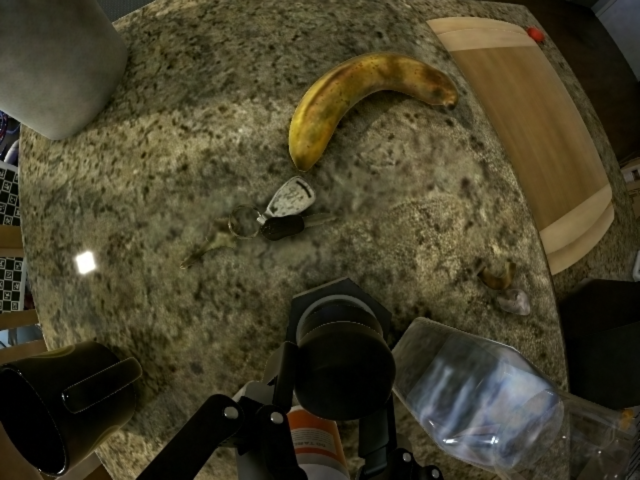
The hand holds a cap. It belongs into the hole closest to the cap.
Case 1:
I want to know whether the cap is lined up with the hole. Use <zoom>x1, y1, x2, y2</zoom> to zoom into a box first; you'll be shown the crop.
<zoom>260, 250, 450, 440</zoom>
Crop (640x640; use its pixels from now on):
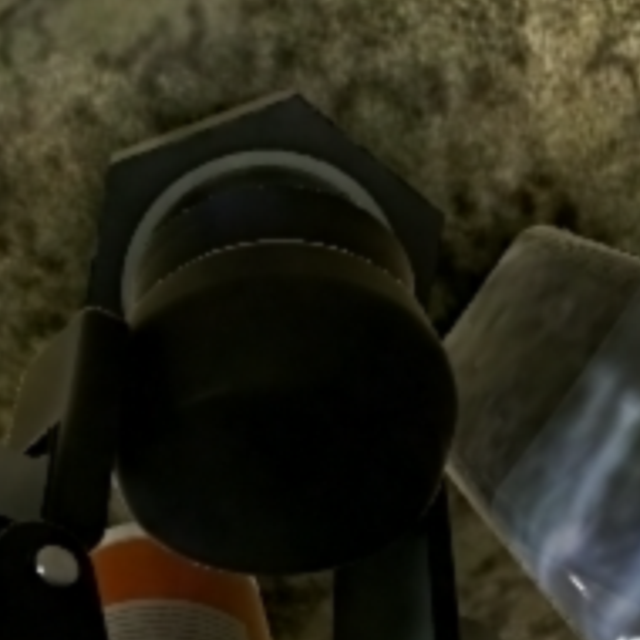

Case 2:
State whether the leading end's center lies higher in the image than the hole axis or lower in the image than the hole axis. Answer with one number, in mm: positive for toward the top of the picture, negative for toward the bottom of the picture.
3.6

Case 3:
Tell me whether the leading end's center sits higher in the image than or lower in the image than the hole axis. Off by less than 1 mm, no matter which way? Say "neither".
higher

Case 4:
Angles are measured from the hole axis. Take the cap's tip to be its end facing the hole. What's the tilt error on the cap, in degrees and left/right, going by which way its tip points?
4.8° right

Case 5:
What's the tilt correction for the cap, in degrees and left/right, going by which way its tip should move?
4.8° left

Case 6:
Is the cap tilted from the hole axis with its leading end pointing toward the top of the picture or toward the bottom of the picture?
up

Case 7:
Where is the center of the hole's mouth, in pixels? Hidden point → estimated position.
[264, 290]

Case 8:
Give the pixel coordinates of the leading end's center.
[272, 302]

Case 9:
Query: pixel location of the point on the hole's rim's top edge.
[265, 164]

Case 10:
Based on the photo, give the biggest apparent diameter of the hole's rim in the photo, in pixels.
254 px

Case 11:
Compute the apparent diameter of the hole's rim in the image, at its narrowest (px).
241 px

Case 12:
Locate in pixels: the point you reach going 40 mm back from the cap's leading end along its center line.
[280, 481]

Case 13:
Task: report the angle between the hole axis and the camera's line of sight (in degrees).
14.5°

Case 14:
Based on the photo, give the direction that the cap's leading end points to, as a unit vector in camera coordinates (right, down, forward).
[0.03, -0.34, 0.94]

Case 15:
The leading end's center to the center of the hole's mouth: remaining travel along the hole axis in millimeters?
Can't tell exactly when looking along the axis: roughly 12 to 32 mm. A look from the side would settle it.

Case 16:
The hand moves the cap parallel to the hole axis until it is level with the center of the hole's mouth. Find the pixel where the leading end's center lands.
[255, 272]

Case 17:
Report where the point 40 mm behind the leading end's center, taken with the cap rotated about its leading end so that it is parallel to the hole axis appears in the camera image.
[312, 371]
